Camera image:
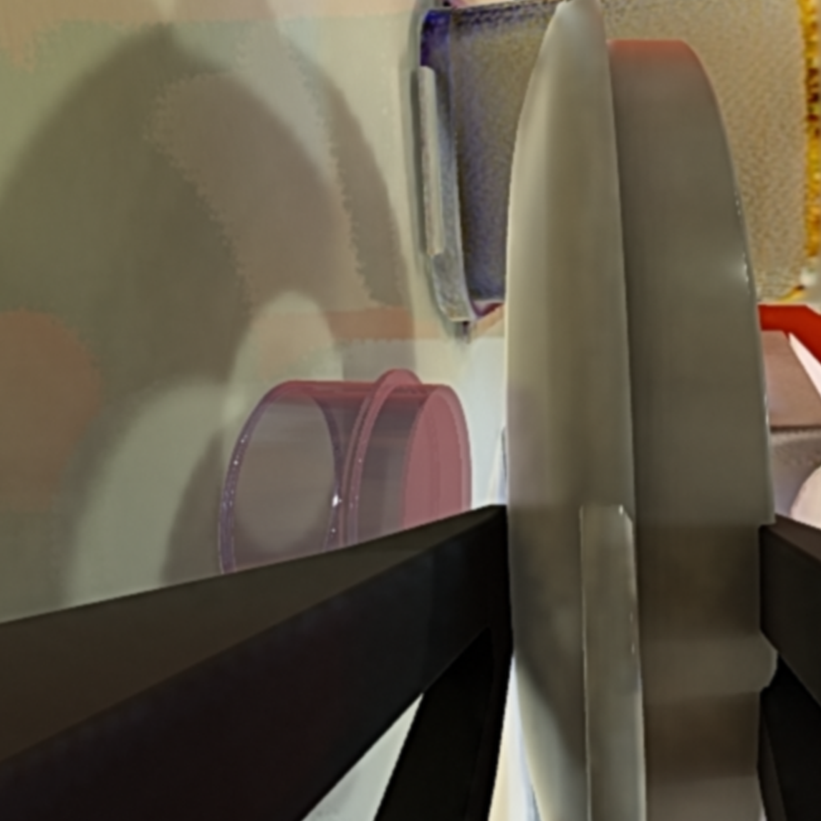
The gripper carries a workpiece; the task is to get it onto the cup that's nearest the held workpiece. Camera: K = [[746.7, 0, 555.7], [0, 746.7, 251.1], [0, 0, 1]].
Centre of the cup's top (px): (443, 500)
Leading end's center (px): (530, 414)
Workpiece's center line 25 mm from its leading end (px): (673, 411)
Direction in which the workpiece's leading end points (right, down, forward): [-1.00, 0.03, 0.02]
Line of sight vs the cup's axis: 74°
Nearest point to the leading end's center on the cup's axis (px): (532, 500)
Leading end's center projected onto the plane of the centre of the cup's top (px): (442, 415)
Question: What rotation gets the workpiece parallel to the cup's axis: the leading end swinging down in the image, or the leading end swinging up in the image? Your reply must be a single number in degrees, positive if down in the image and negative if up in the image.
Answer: -1
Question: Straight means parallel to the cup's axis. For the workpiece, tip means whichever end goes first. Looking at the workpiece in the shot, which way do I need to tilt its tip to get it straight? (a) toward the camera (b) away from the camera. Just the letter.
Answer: b
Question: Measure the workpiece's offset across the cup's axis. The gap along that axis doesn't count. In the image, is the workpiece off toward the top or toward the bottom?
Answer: Top
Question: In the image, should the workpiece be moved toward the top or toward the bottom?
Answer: Bottom
